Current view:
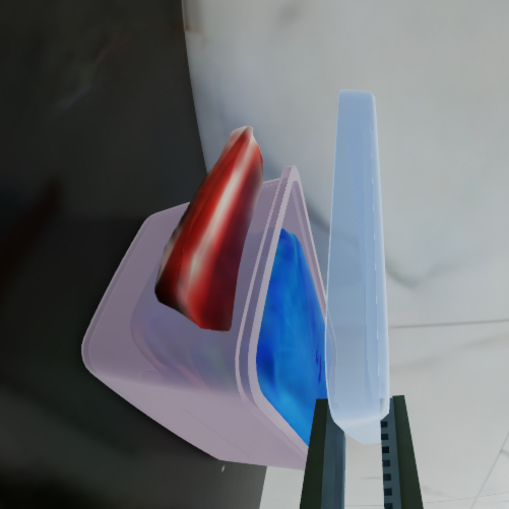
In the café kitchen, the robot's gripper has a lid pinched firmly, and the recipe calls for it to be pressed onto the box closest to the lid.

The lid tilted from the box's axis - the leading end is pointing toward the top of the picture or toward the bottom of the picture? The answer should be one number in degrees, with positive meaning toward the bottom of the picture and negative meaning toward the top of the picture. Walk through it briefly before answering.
Leading end at (356, 311)
10 mm back along its center line: (374, 311)
If it were straight, that would be at (374, 310)
The difference has a component of 0.2 px toward the bottom of the picture
At about 1.89 px/mm, that's 0.2 / 1.89 = 0.1 mm
Its rear end leans asin(0.1 / 10) = 1° that way, so its leading end points toward the top of the picture
Answer: -1
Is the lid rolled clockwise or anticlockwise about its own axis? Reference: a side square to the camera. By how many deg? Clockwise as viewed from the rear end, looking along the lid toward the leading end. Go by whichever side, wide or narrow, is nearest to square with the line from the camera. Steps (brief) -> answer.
Across its leading end, its midline runs from (356, 213) to (356, 440)
Square to the camera, that would run from (352, 190) to (360, 432)
So it's rolled about 24° clockwise
Answer: 24° clockwise
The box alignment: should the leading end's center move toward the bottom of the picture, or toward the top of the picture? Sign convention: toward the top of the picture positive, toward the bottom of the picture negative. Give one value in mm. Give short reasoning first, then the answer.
Leading end at (356, 311), box at (314, 355)
Gap along the axis ≈ 25.8 mm
Pushed straight on, it lands at (308, 313)
Its miss has a component of 42.2 px toward the top of the picture
Scale that way ≈ 1.79 px/mm
Offset = 42.2 / 1.79 = 23.6 mm
Answer: -23.6
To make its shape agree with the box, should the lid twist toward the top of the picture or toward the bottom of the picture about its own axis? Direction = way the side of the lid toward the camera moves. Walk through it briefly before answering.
Across its leading end, its midline runs from (356, 213) to (356, 440)
Matched to the box, that would run from (357, 228) to (354, 436)
So it's rolled about 12° toward the bottom of the picture
Answer: Up
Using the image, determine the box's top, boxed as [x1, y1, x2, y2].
[240, 152, 337, 483]
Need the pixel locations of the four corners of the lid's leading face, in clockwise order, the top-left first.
(340, 72), (363, 286), (365, 446), (322, 417)
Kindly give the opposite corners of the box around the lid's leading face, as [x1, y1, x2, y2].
[322, 72, 365, 446]
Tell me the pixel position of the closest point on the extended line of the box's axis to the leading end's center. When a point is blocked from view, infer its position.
(359, 354)
